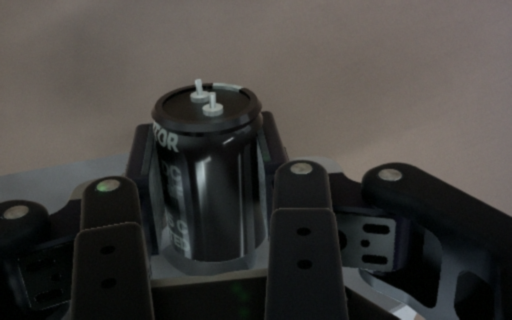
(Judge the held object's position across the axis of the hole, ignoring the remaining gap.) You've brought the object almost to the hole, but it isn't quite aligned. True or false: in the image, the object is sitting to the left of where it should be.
False
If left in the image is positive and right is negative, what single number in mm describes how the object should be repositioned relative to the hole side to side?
+1.8 mm
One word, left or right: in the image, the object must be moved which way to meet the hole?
left
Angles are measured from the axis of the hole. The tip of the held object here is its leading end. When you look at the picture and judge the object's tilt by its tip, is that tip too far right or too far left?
The tip is too far right.
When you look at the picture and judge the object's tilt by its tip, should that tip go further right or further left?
The tip should go further left.
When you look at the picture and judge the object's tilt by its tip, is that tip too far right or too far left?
The tip is too far right.
